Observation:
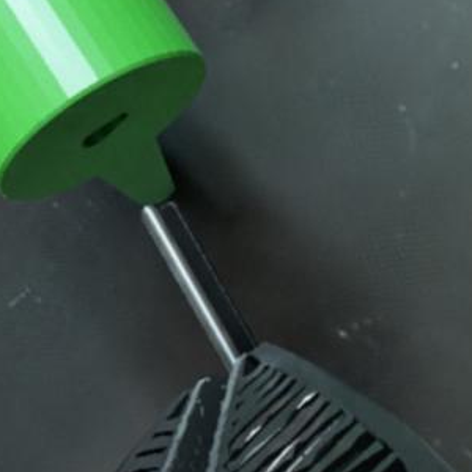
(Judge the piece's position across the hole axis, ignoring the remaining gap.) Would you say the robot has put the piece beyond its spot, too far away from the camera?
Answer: No
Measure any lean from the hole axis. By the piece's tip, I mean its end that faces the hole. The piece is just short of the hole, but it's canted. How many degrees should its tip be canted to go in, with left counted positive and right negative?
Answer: +3°
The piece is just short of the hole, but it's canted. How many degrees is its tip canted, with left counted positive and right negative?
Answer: -3°
